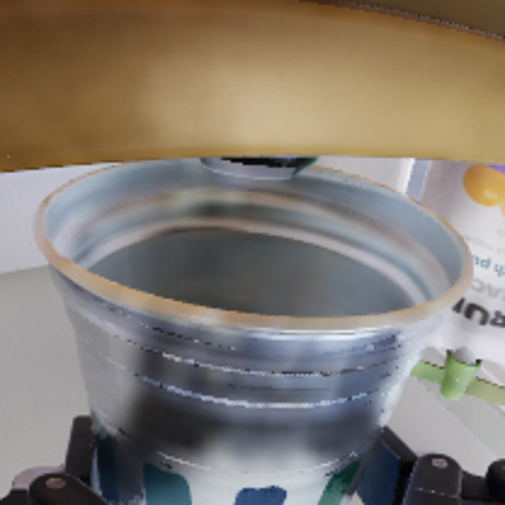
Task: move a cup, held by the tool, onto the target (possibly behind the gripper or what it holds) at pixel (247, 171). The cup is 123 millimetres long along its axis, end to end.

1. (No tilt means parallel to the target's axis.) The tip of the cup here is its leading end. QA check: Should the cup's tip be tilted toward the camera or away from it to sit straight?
The tip should be tilted 2° toward the camera.

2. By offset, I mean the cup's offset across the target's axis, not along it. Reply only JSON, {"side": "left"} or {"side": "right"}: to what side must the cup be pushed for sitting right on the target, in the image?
{"side": "left"}

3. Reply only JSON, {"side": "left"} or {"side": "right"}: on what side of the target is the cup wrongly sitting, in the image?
{"side": "right"}

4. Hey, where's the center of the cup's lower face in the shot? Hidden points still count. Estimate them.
(256, 207)

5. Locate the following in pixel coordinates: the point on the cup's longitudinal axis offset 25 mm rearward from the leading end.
(246, 306)

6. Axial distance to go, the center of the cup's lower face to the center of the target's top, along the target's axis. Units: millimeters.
7 mm

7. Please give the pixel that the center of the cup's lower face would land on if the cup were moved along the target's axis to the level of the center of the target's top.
(260, 175)

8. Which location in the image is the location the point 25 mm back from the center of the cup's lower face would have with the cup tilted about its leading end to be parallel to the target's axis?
(244, 304)
